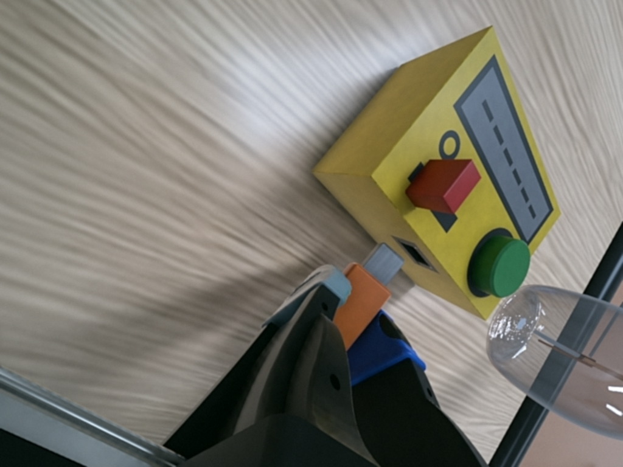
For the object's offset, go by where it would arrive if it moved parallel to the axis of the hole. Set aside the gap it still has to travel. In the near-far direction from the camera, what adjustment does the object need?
Move it farther from the camera.
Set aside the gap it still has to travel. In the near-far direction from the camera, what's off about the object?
It's too near the camera.
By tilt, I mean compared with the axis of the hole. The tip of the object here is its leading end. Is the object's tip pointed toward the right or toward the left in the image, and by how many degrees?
Toward the right, 2°
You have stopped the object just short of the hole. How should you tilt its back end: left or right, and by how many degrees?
Right, 2°
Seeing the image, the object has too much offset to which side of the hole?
The left
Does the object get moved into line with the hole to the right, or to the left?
right
